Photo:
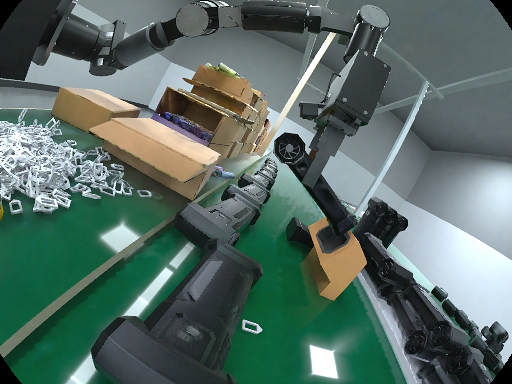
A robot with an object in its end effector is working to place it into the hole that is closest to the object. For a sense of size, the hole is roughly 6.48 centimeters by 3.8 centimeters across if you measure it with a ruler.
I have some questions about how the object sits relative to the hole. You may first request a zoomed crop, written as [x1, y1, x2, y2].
[260, 90, 440, 270]
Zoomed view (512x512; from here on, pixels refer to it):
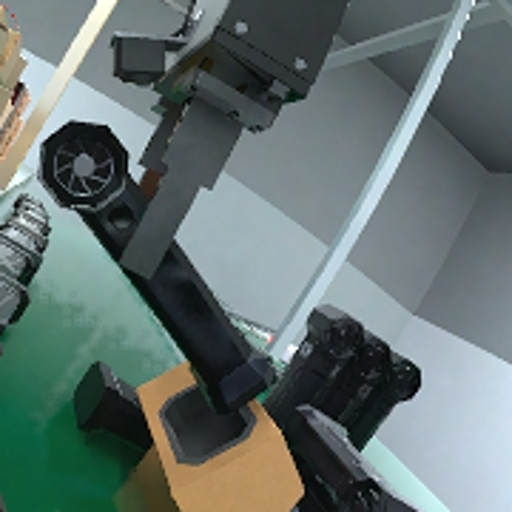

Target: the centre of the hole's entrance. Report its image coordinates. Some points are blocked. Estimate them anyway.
[204, 416]

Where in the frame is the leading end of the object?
[234, 378]

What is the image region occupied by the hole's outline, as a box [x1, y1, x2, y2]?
[164, 380, 247, 458]

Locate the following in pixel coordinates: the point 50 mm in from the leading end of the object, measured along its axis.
[184, 304]

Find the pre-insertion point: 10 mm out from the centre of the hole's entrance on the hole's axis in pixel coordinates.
[196, 401]

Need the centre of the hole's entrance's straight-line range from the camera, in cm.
31.4 cm

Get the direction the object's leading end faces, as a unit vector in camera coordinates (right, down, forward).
[0.62, 0.78, 0.09]

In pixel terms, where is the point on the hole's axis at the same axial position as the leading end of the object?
[199, 408]

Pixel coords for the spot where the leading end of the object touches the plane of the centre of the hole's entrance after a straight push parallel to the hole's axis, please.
[238, 387]

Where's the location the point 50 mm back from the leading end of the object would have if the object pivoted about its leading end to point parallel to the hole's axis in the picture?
[195, 299]

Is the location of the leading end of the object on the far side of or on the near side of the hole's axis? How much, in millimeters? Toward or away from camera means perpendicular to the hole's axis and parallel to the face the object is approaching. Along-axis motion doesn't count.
Can't tell exactly from this view: somewhere between 2.0 mm to the far side and 14.0 mm to the far side. A closer look or another angle would help.

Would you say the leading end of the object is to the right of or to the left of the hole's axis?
right

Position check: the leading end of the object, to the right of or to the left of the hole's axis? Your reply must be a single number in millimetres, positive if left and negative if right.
-23.0

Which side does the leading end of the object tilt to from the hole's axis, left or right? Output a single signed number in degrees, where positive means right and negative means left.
8

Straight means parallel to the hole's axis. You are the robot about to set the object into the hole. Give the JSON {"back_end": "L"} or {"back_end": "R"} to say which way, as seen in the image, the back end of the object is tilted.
{"back_end": "L"}

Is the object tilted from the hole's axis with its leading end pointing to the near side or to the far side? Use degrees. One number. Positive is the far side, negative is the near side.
-3
